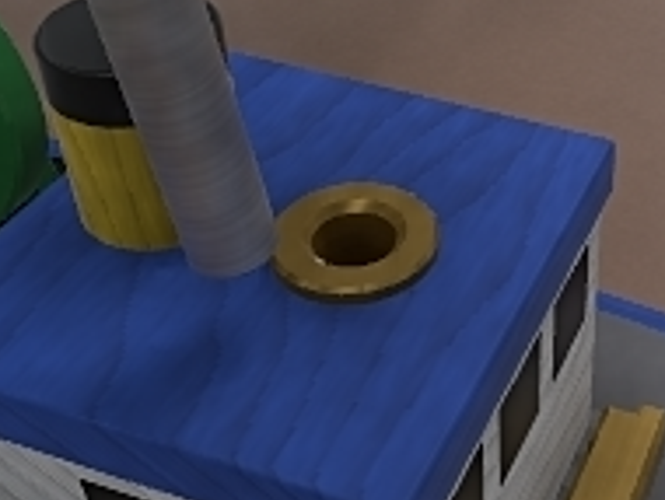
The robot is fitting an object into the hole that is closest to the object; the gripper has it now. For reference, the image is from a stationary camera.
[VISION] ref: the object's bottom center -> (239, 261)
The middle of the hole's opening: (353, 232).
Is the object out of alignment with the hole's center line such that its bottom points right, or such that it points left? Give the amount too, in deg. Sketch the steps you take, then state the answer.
Bottom at (239, 261)
20 mm back along its center line: (173, 76)
If it were straight, that would be at (204, 74)
The difference has a component of 31.3 px left
At about 13.28 px/mm, that's 31.3 / 13.28 = 2.4 mm
Its upper end leans asin(2.4 / 20) = 7° that way, so its bottom points right
Final answer: Right, 7°
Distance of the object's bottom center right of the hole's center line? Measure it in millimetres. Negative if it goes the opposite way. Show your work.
Bottom at (239, 261), hole at (353, 232)
Gap along the axis ≈ 5.9 mm
Pushed straight in, it lands at (248, 308)
Its miss has a component of 115.2 px left
Scale that way ≈ 10.75 px/mm
Offset = 115.2 / 10.75 = 10.7 mm
Final answer: -10.7
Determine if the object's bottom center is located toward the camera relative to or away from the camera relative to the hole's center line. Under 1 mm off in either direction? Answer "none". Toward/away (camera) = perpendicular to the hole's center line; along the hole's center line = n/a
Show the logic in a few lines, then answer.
Bottom at (239, 261), hole at (353, 232)
Gap along the axis ≈ 5.9 mm
Pushed straight in, it lands at (248, 308)
Its miss has a component of 59.4 px toward the camera
Scale that way ≈ 6.88 px/mm
Offset = 59.4 / 6.88 = 8.6 mm
Final answer: Toward
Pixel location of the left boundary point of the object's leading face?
(197, 271)
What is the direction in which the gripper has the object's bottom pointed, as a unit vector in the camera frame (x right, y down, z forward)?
[0.07, 0.79, 0.61]
